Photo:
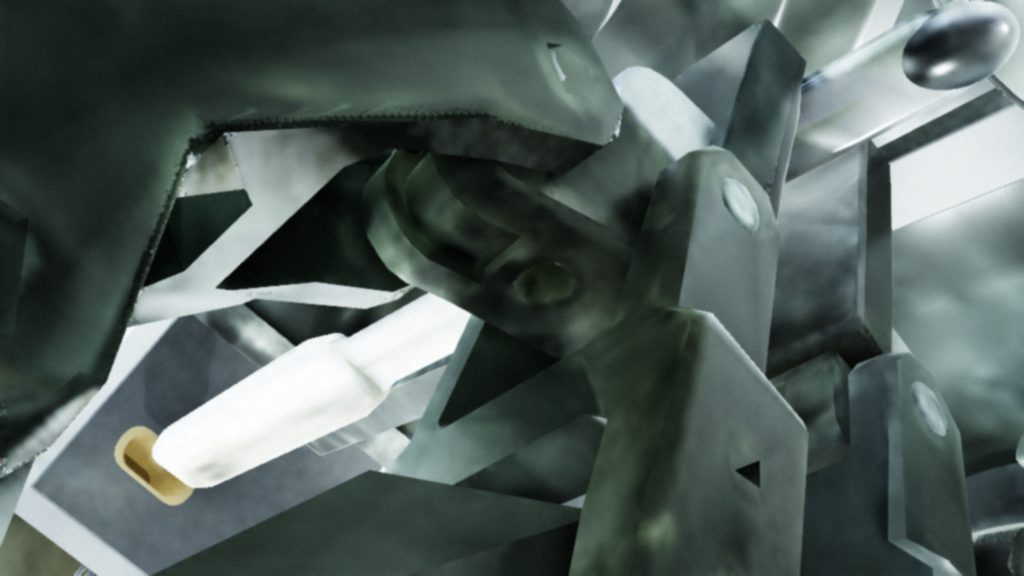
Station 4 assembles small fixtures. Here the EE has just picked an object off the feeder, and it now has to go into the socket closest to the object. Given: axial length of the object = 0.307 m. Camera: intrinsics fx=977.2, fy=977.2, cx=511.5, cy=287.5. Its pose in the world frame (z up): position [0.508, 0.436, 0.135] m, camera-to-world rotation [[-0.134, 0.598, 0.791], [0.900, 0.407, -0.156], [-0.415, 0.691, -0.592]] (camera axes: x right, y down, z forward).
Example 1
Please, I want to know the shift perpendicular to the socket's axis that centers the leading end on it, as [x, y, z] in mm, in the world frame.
[-0.1, -0.1, -0.1]
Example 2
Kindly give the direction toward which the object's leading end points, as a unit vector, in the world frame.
[0.85, -0.53, 0.06]
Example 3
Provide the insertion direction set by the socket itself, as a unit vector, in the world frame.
[0.76, -0.65, 0.00]
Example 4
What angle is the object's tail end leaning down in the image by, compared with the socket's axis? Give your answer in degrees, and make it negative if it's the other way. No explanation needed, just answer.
-9
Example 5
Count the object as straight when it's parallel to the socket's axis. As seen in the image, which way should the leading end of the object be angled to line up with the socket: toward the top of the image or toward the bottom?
top
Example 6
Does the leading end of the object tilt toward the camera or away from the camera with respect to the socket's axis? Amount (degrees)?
4 degrees away
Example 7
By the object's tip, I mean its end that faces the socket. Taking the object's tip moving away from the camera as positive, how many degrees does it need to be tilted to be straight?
-4°
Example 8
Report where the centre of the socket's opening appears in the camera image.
(157, 465)
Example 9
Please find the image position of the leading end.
(178, 463)
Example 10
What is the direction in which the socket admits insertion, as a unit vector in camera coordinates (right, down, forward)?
[-0.69, 0.19, 0.70]
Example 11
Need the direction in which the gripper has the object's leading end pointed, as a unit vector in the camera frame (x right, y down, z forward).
[-0.61, 0.33, 0.72]
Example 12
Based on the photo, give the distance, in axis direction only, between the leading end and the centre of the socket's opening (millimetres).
13
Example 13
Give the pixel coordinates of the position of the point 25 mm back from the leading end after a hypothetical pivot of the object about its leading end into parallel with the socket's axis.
(223, 457)
